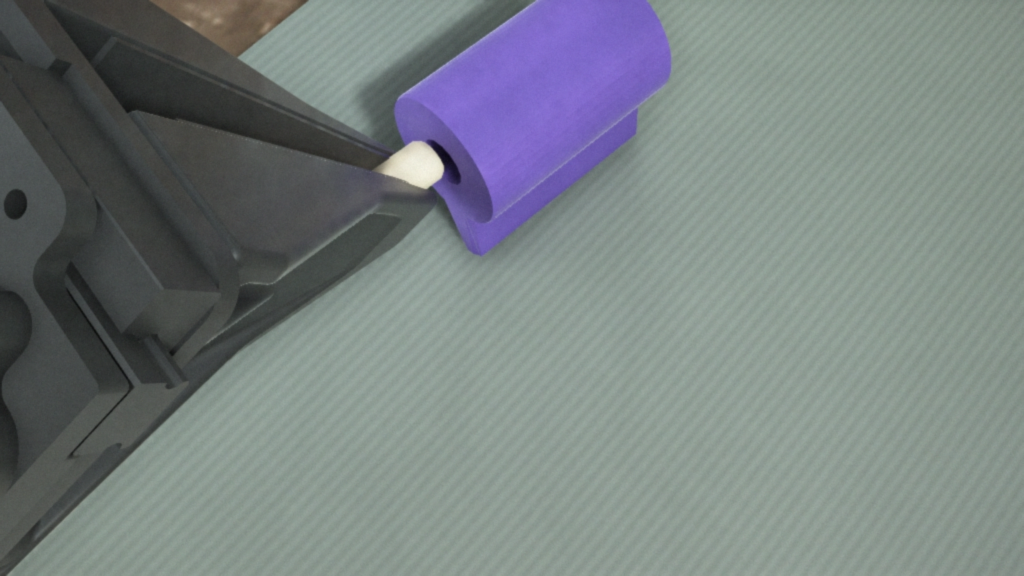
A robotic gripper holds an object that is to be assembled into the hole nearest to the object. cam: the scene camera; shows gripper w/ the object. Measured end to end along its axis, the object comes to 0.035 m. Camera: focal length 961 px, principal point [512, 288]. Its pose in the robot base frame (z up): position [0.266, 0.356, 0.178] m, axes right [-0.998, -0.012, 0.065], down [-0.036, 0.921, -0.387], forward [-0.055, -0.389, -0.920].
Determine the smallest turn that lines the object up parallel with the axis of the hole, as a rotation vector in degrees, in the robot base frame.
[0, 0, 1]

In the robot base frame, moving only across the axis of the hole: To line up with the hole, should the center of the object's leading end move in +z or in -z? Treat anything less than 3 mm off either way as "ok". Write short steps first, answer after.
Move down in the image ≈ 1.8 mm, along [-0.62, 0.67, -0.41]
Move away from the camera ≈ -0.2 mm, along [0.28, -0.30, -0.91]
z: 1.8 × -0.41 + -0.2 × -0.91 = -0.6 mm
Answer: ok

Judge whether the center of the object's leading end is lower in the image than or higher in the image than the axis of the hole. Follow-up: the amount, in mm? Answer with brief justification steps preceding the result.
Leading end at [433, 155], hole at [442, 162]
Gap along the axis ≈ 0.6 mm
Pushed straight in, it lands at [436, 153]
Its miss has a component of 10.5 px up in the image
Scale that way ≈ 5.77 px/mm
Offset = 10.5 / 5.77 = 1.8 mm
Answer: Higher, 1.8 mm

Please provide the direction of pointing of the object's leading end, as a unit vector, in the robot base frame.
[-0.74, -0.67, 0.00]

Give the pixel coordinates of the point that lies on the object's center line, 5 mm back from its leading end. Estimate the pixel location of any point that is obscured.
[411, 171]

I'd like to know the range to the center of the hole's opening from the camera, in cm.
17.0 cm

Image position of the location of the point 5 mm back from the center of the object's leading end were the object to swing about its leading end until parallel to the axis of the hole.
[411, 171]
